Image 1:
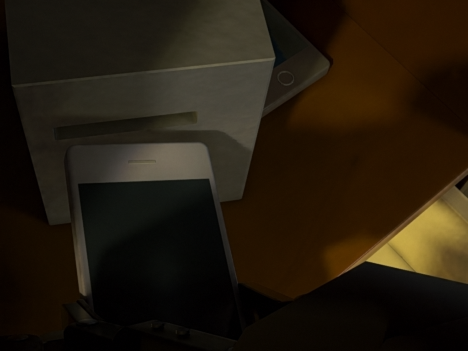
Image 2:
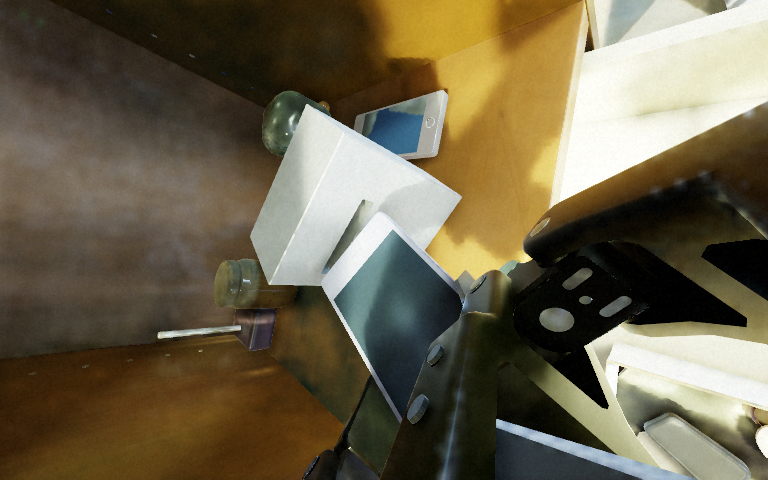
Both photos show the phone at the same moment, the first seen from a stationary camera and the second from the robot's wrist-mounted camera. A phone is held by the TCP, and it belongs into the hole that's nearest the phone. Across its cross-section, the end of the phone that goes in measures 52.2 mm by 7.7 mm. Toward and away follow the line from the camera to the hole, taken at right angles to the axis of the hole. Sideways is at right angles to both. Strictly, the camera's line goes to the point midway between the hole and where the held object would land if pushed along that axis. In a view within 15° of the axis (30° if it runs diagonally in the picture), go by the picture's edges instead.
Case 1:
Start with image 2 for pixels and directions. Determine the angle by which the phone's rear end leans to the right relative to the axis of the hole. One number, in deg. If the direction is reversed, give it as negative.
0.4
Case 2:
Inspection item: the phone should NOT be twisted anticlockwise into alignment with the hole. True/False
False
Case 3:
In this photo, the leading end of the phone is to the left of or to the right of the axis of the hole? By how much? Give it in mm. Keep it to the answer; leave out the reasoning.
0.2 mm left
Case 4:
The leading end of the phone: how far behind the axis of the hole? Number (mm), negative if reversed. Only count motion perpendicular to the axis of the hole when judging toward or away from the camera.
-4.5
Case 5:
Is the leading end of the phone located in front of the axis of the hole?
Yes
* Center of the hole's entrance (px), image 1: (126, 125)
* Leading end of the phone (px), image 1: (137, 146)
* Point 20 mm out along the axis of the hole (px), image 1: (134, 172)
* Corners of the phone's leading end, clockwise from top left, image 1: (68, 142), (205, 140), (199, 151), (65, 153)
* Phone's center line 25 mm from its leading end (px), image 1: (147, 208)
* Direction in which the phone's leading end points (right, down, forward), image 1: [-0.21, -0.87, 0.45]
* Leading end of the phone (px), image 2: (352, 247)
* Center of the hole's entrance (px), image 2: (346, 239)
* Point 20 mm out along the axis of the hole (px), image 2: (363, 260)
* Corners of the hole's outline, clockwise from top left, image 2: (362, 198), (374, 202), (332, 274), (320, 273)
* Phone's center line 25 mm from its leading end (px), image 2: (376, 278)
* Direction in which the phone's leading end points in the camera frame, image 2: [-0.53, -0.57, 0.62]
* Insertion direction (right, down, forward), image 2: [-0.53, -0.58, 0.62]
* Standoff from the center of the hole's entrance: 11.9 mm
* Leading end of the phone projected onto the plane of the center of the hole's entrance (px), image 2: (343, 235)
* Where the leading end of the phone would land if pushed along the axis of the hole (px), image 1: (132, 119)
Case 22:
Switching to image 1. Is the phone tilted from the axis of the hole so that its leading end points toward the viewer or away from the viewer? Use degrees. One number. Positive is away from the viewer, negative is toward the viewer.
0.1
